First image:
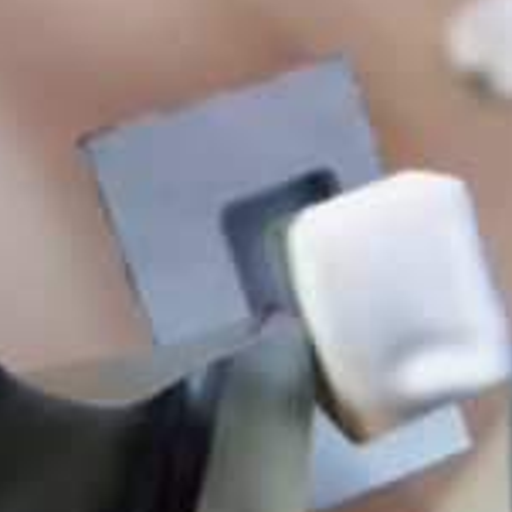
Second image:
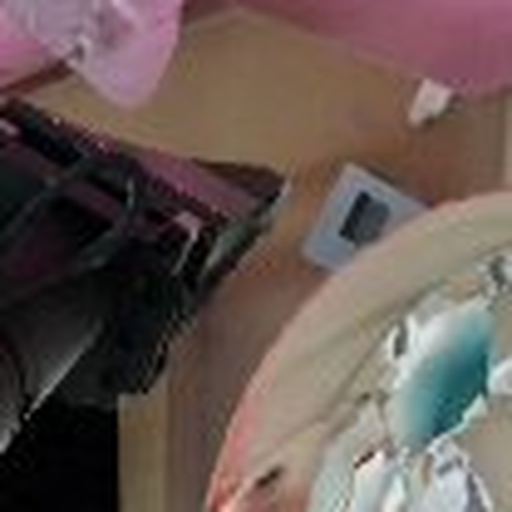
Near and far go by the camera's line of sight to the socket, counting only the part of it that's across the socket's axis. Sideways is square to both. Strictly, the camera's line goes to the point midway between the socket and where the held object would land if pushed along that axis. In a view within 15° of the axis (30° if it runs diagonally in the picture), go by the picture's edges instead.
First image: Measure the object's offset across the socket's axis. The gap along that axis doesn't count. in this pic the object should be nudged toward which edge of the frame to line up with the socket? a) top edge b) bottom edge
b
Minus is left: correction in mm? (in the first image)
3.4 mm
